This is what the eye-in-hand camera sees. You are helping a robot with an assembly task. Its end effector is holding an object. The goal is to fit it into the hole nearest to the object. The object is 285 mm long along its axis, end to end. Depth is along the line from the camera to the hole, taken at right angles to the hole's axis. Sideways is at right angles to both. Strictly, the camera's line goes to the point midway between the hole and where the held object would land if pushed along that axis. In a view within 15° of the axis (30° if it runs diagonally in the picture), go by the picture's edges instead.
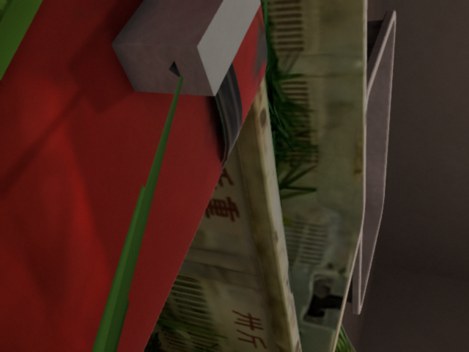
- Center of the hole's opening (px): (173, 69)
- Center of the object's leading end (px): (181, 75)
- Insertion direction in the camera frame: [0.32, -0.78, 0.54]
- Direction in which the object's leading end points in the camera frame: [0.12, -0.78, 0.61]
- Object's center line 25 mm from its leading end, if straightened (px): (143, 143)
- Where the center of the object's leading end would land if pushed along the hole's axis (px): (186, 67)
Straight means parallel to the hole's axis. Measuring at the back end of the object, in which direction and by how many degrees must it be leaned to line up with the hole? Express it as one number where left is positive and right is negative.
+9°
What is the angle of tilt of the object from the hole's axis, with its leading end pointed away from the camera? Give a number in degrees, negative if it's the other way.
+8
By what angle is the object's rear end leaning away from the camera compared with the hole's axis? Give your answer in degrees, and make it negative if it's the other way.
-8
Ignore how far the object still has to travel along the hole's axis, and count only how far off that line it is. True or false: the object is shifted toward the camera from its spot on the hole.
True
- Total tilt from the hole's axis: 12°
